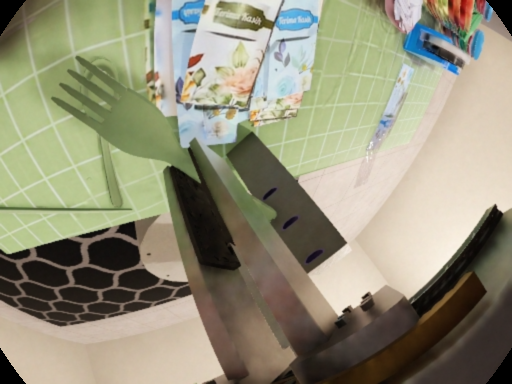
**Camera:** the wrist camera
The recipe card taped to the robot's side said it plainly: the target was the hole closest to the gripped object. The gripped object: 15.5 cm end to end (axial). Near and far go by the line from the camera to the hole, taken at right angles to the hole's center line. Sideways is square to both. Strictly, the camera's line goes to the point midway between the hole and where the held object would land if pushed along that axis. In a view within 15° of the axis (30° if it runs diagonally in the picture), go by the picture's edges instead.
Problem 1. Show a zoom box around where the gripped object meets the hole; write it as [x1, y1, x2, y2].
[230, 160, 330, 260]
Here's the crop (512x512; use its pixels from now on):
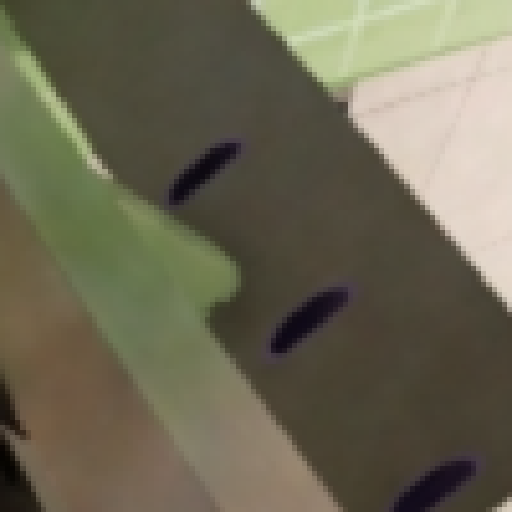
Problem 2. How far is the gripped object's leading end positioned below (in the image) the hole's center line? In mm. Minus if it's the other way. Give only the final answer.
5.5
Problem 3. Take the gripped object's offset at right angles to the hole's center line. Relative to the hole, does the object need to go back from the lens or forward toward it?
Forward toward the lens, 7.3 mm.
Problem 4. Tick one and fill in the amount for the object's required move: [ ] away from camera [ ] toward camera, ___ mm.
Toward camera, 7.3 mm
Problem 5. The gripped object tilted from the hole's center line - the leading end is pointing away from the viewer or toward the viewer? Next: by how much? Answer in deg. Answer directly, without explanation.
3 degrees toward
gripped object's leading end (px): [215, 303]
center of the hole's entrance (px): [307, 318]
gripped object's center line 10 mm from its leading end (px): [184, 283]
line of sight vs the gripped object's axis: 32 degrees
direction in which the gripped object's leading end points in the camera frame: [0.51, 0.39, 0.77]
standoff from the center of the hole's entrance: 15.8 mm
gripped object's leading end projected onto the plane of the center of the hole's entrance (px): [255, 326]
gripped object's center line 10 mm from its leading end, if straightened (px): [186, 287]
